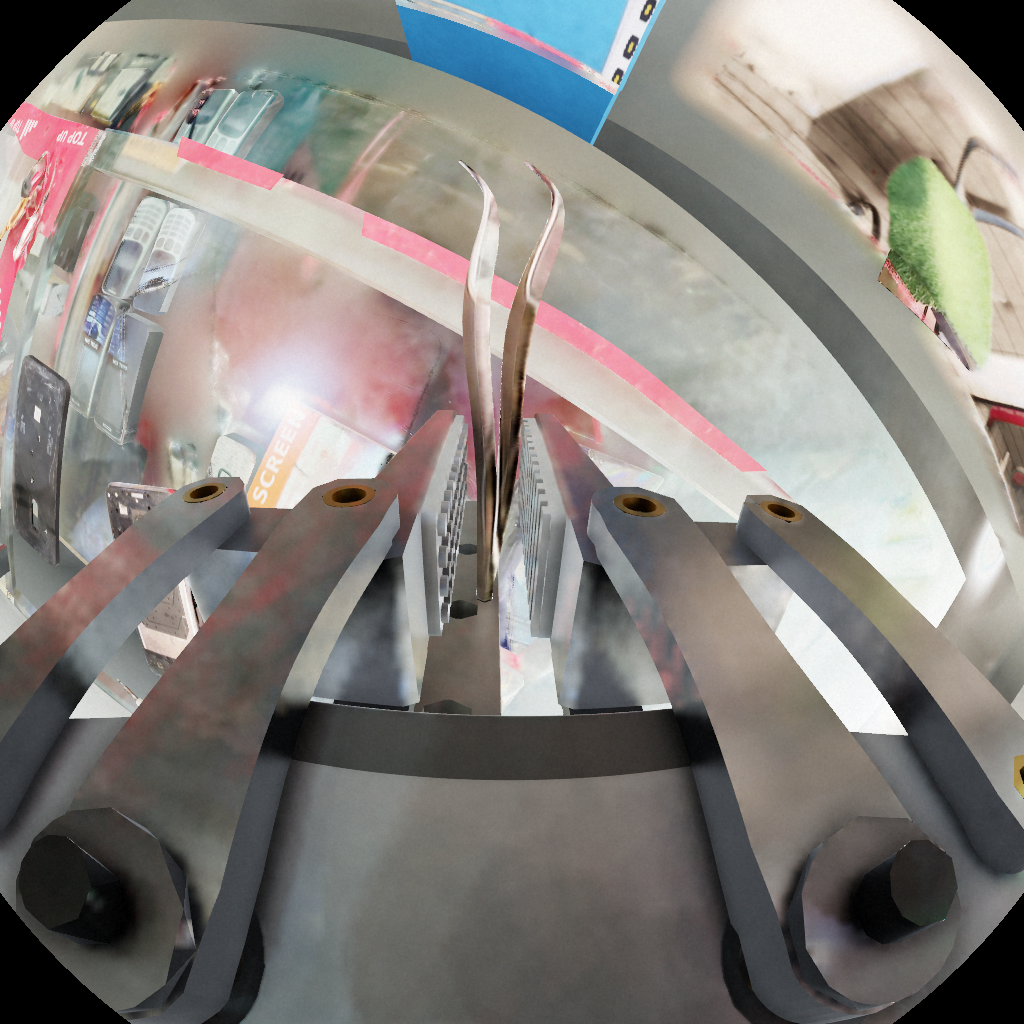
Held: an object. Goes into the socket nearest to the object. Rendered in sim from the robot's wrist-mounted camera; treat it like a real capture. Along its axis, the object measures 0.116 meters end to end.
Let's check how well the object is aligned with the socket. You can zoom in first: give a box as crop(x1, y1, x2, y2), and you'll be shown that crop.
crop(380, 490, 550, 660)
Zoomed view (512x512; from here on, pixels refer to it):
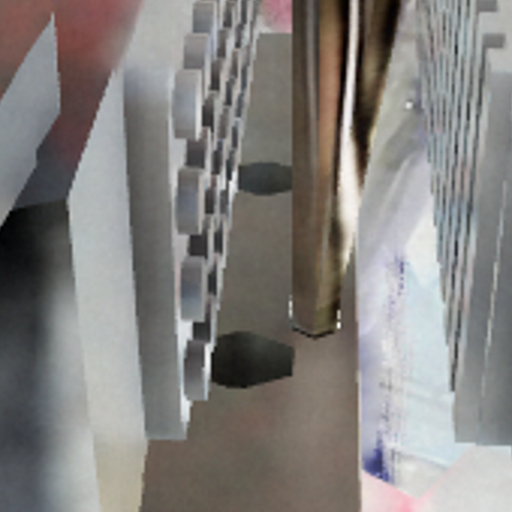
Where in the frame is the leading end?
[313, 322]
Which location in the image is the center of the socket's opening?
[239, 359]
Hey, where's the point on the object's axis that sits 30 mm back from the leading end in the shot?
[332, 58]
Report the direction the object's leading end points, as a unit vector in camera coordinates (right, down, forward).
[-0.09, 0.87, 0.49]
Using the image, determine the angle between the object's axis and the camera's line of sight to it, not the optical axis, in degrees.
49°
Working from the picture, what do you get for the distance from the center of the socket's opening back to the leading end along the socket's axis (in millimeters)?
1.3 mm
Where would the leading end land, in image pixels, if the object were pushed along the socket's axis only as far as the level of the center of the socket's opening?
[313, 333]
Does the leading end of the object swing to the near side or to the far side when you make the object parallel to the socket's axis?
near side
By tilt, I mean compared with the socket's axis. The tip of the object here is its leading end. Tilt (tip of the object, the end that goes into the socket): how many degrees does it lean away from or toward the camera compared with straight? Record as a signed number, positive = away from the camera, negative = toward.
10°
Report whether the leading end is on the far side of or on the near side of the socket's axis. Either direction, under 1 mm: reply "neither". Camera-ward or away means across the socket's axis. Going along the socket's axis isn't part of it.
far side
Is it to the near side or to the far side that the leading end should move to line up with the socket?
near side
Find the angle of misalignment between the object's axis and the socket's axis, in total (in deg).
10°
